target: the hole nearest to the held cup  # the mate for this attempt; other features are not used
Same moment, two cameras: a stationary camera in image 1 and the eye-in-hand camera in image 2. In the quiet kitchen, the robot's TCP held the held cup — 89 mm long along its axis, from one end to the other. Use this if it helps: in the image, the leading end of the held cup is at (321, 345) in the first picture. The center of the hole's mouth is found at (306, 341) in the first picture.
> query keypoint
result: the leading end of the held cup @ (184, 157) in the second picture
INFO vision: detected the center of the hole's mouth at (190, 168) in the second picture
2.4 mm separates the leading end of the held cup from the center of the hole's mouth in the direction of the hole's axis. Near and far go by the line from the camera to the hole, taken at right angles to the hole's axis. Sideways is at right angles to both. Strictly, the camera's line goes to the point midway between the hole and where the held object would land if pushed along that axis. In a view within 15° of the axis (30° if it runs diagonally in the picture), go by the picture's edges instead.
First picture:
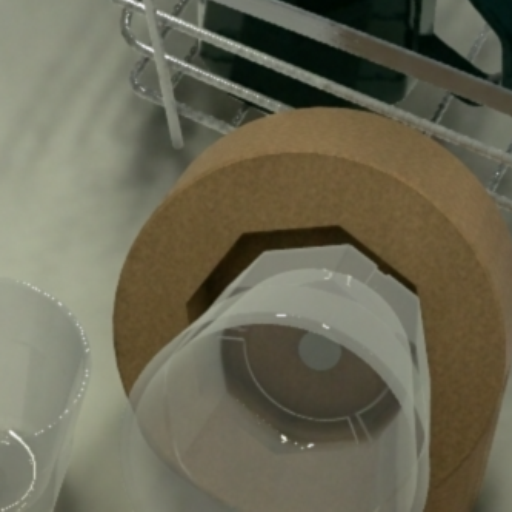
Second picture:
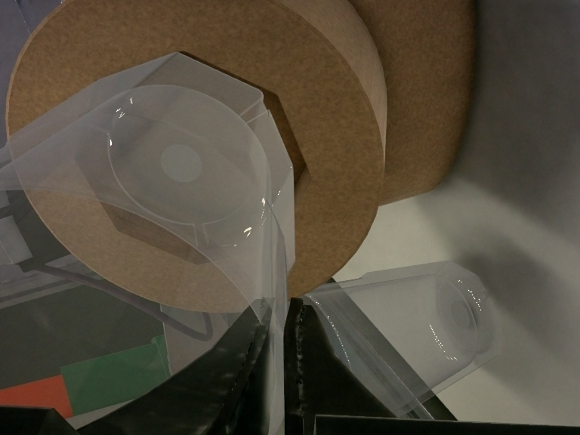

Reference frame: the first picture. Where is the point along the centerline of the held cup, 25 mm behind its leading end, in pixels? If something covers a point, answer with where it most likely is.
(308, 376)

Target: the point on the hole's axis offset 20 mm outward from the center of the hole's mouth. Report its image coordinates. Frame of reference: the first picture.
(294, 364)

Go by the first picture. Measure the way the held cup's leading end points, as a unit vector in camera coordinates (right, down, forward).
[0.18, -0.29, 0.94]

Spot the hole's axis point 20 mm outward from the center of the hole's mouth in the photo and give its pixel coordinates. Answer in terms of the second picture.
(173, 202)

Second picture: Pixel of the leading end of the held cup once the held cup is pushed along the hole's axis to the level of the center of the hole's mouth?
(186, 154)

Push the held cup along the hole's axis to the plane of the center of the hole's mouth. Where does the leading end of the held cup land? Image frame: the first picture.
(323, 342)

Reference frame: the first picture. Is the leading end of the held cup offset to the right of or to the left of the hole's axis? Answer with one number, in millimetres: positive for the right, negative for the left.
4.6

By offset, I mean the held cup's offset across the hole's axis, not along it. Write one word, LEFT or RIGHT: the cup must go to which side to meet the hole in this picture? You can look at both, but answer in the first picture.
LEFT

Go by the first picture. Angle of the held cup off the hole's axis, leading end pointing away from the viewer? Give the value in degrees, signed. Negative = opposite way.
-1

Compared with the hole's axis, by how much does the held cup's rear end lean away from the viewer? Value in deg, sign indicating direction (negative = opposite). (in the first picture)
1

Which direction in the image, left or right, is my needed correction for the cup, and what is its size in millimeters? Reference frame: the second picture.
Right, 3.2 mm

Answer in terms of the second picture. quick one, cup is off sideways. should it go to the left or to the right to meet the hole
to the right
